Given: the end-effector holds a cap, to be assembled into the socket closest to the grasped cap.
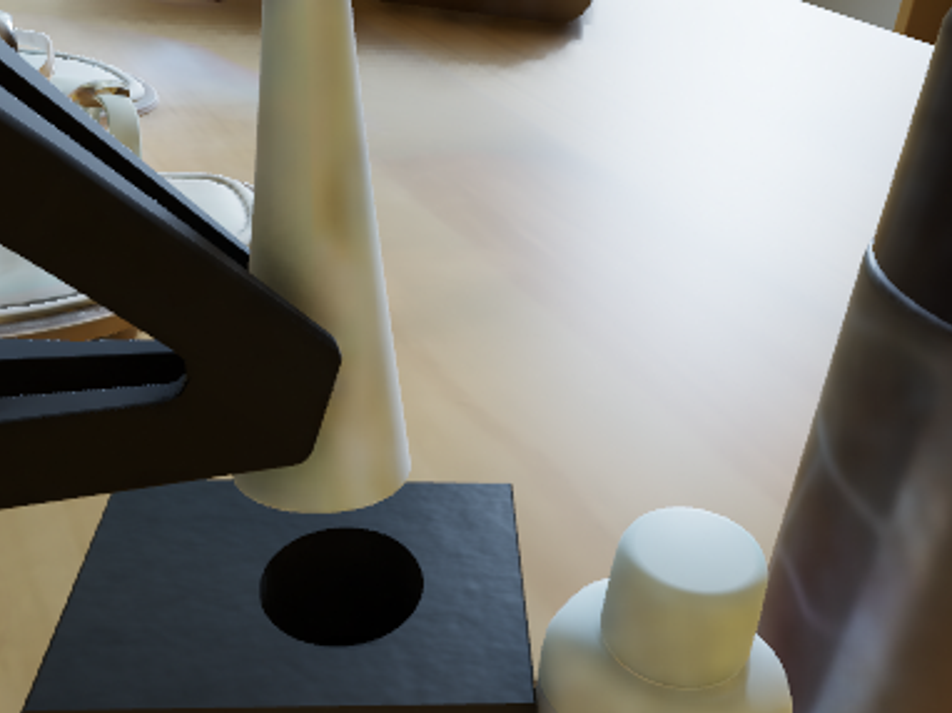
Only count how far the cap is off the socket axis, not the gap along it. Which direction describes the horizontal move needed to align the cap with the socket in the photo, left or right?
Right
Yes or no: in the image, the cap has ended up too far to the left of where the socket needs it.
Yes
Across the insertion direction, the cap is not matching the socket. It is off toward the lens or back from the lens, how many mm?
Toward the lens, 1.7 mm.
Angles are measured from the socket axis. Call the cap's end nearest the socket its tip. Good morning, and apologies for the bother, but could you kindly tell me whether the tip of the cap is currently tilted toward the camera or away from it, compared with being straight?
Toward
